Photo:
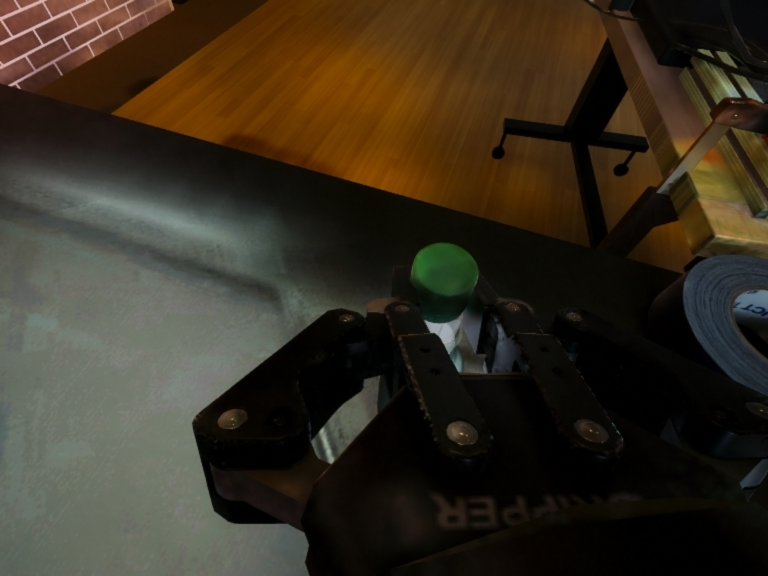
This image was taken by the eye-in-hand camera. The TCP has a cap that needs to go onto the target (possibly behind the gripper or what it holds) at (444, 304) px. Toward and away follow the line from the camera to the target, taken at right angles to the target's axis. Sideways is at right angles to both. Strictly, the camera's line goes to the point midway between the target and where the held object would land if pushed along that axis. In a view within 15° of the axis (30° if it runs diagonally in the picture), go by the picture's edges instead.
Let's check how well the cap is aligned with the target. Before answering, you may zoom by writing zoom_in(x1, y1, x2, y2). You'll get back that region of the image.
zoom_in(400, 230, 520, 350)
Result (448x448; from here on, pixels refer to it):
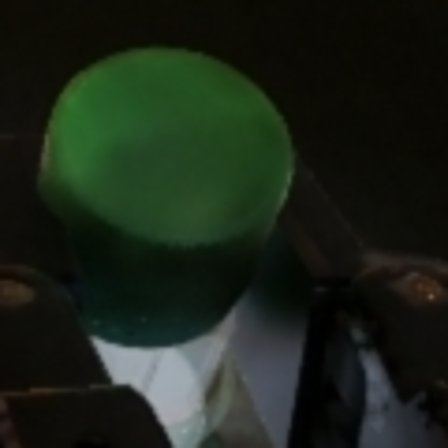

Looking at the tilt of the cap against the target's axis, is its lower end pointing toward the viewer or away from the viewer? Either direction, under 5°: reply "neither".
neither
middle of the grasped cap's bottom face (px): (136, 253)
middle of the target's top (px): (165, 278)
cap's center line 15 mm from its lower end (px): (159, 181)
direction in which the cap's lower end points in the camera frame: [-0.04, 0.53, 0.85]
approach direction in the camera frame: [-0.05, 0.55, 0.83]
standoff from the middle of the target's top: 3.1 mm
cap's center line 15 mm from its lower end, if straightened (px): (161, 178)
